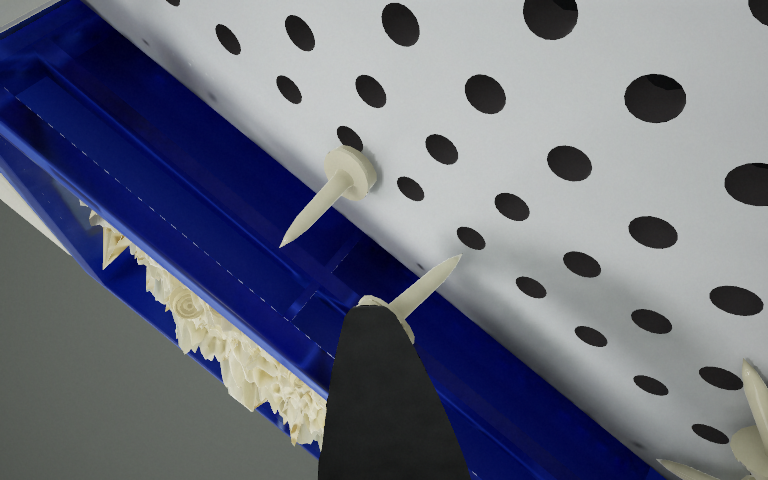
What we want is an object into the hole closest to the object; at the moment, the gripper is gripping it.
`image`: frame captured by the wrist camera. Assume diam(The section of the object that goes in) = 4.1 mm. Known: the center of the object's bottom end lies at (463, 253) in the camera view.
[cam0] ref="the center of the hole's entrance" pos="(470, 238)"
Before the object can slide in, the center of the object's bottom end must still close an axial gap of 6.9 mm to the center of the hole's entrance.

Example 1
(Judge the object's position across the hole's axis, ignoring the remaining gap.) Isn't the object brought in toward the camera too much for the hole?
Yes
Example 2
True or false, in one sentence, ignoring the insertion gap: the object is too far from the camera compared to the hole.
False, it is not too far from the camera.
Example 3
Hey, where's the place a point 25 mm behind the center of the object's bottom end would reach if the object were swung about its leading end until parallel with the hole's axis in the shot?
(419, 315)
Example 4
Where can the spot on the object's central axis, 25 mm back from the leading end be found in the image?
(405, 303)
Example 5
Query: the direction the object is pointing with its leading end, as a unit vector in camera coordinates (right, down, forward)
[0.72, -0.56, 0.41]
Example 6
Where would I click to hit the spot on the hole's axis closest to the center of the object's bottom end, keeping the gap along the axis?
(460, 254)
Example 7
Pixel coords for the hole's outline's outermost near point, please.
(476, 230)
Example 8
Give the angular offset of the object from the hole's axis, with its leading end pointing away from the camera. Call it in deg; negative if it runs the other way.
0.4
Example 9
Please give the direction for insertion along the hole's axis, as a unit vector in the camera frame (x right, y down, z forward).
[0.56, -0.70, 0.45]
